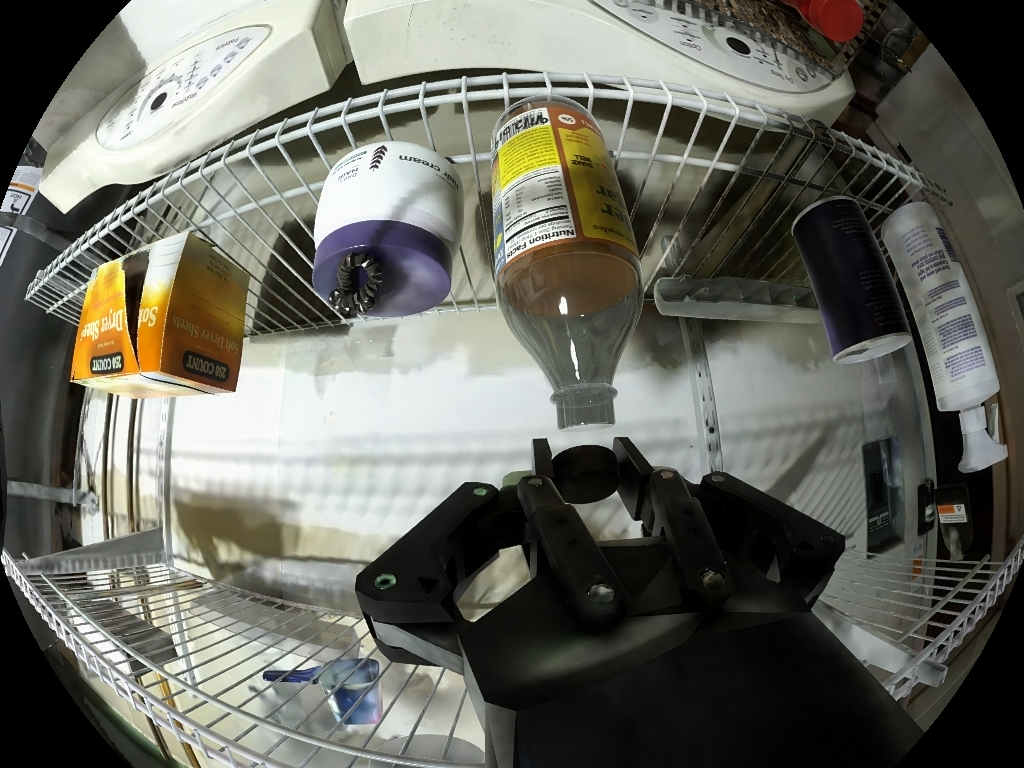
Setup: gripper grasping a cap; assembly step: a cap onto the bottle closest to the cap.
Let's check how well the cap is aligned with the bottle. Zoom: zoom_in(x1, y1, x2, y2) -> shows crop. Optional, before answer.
zoom_in(530, 400, 640, 510)
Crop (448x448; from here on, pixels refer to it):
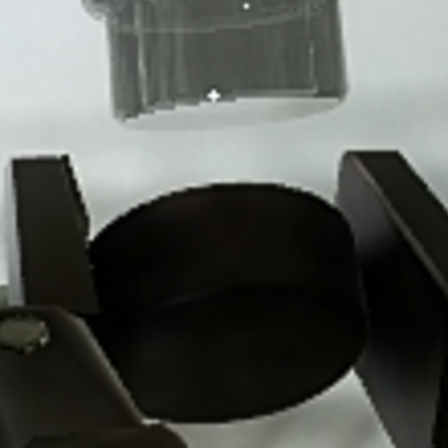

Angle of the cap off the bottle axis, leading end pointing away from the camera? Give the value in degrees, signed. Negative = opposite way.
+30

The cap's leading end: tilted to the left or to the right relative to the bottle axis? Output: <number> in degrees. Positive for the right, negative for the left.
-4
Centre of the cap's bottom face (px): x=216, y=262
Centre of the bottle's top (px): x=230, y=116
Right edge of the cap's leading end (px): x=353, y=242
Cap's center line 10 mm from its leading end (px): x=227, y=341
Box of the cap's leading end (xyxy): [76, 179, 353, 333]
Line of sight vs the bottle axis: 83°
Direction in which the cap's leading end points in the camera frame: [-0.01, -0.70, 0.71]
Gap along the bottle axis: 14.5 mm
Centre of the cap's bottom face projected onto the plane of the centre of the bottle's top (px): x=207, y=129
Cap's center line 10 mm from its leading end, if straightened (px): x=221, y=354
